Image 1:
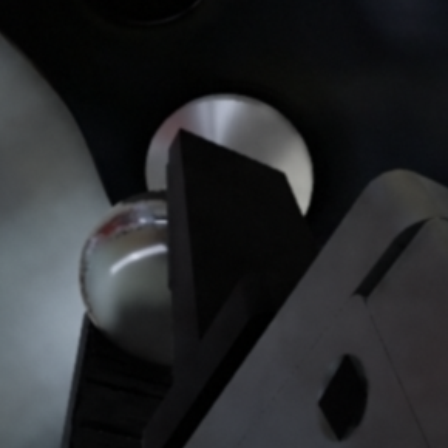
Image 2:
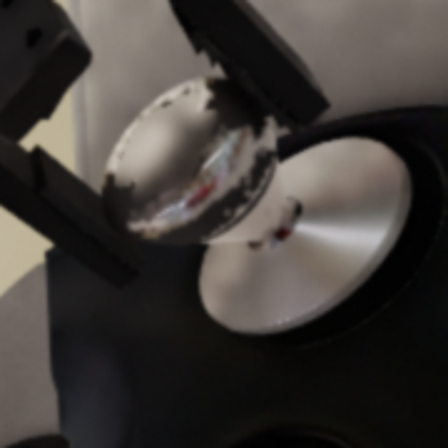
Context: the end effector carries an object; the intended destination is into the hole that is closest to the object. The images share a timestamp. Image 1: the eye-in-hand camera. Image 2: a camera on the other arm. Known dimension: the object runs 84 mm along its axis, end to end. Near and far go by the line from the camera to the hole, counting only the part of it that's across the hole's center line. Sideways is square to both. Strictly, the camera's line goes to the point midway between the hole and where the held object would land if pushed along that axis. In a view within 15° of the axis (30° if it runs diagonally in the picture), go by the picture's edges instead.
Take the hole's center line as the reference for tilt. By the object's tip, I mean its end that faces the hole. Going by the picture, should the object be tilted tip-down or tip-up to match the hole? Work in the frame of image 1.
tip-down
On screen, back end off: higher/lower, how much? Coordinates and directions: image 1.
Lower, 11°
